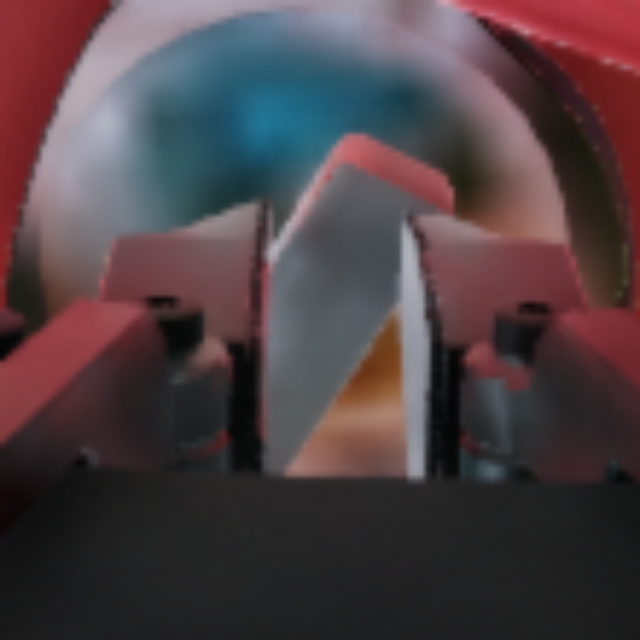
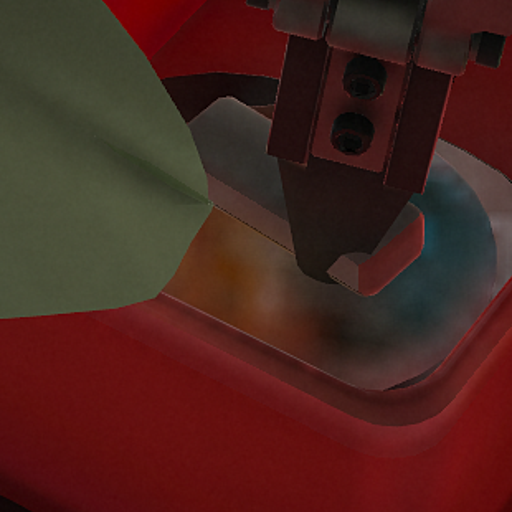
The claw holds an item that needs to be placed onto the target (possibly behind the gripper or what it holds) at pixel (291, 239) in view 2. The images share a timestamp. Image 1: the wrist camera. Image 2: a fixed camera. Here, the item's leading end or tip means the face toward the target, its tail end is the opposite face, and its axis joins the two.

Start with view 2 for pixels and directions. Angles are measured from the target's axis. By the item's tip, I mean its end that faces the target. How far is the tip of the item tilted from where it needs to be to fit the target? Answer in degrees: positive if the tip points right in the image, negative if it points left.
+3°
